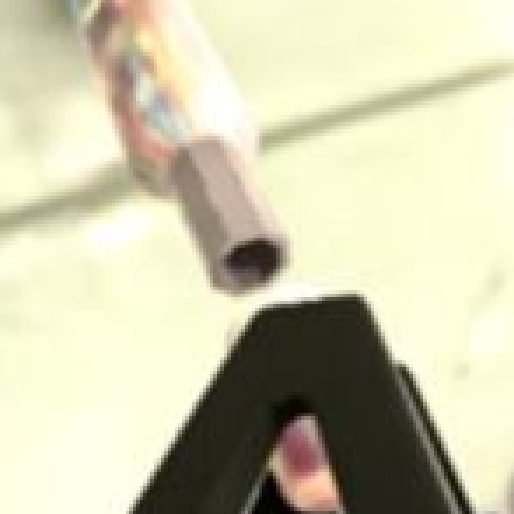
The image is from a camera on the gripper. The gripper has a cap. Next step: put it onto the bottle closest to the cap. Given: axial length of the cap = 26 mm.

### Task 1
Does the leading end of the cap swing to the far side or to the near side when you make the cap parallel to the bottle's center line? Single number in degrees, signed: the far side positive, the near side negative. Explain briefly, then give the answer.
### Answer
If it were straight, the cap would be seen about 52° from end-on
It's seen about 53° from end-on
Its back end leans 53 - 52 = 1° to the far side, so its leading end points to the near side
Answer: 1
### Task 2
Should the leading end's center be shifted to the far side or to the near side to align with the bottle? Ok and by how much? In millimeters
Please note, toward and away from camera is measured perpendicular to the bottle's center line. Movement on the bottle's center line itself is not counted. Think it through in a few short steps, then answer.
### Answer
Leading end at [279, 324], bottle at [250, 264]
Gap along the axis ≈ 9.5 mm
Pushed straight on, it lands at [256, 277]
Its miss has a component of 14.4 px to the far side
Scale that way ≈ 4.66 px/mm
Offset = 14.4 / 4.66 = 3.1 mm
Answer: 3.1 mm to the near side
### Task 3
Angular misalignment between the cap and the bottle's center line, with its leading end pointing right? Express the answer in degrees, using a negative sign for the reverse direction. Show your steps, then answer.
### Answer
Leading end at [279, 324]
10 mm back along its center line: [305, 379]
If it were straight, that would be at [306, 378]
The difference has a component of 2.1 px left
At about 7.63 px/mm, that's 2.1 / 7.63 = 0.3 mm
Its back end leans asin(0.3 / 10) = 2° that way, so its leading end points right
Answer: 2
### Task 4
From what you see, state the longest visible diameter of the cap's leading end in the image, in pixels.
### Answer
121
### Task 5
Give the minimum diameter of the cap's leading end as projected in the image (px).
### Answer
74
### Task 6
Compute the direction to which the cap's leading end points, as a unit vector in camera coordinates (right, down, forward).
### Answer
[-0.39, -0.66, 0.64]
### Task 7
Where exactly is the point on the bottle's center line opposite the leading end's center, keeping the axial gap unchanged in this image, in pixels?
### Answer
[273, 311]
